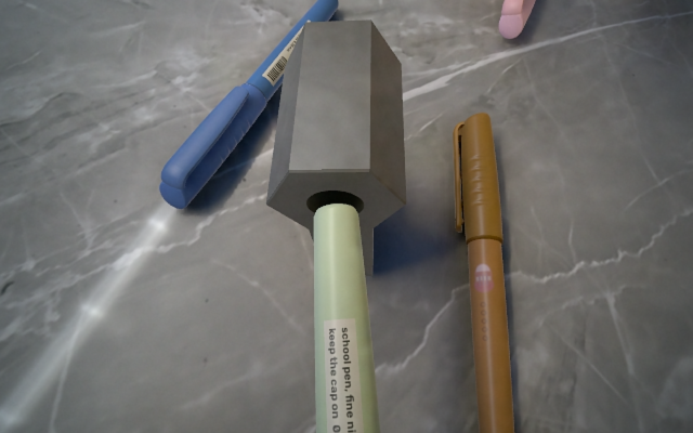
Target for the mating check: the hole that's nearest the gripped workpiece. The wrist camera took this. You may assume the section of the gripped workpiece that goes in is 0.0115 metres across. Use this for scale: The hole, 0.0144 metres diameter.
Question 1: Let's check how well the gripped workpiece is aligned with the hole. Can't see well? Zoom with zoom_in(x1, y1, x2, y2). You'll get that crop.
zoom_in(170, 0, 500, 330)
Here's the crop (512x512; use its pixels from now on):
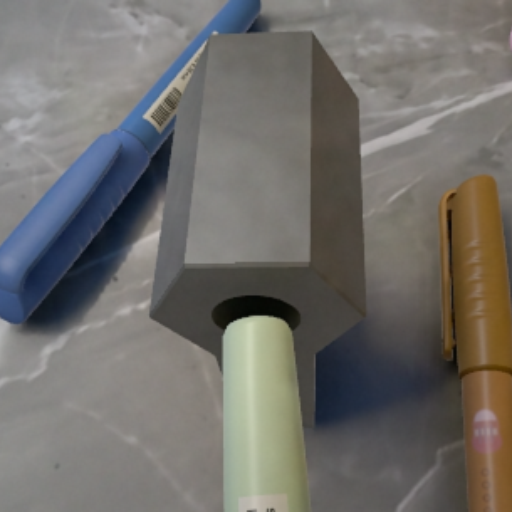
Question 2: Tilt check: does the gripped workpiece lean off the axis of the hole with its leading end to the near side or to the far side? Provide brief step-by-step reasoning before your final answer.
If it were straight, the gripped workpiece would be seen about 62° from end-on
It's seen about 68° from end-on
Its rear end leans 68 - 62 = 6° to the far side, so its leading end points to the near side
Answer: Near side
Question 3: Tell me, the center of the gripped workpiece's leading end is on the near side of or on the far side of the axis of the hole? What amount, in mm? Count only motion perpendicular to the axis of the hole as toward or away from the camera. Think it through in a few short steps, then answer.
Leading end at (256, 324), hole at (256, 318)
Gap along the axis ≈ 6.2 mm
Pushed straight in, it lands at (258, 286)
Its miss has a component of 31.9 px to the near side
Scale that way ≈ 3.22 px/mm
Offset = 31.9 / 3.22 = 9.9 mm
Answer: Near side, 9.9 mm
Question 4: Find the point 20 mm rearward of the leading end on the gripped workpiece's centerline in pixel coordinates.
(265, 466)
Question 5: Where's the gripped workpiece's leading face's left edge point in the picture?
(223, 325)
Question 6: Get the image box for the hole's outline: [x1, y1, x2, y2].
[211, 295, 301, 338]
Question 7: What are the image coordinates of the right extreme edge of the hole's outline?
(301, 320)
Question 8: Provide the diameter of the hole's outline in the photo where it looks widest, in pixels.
90 px
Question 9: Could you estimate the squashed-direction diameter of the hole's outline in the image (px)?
42 px
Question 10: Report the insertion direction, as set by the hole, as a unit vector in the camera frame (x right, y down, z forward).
[0.03, -0.89, 0.45]
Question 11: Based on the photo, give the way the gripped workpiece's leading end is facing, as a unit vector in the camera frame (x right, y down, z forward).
[-0.06, -0.93, 0.36]
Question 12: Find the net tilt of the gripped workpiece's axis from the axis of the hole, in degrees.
8 degrees
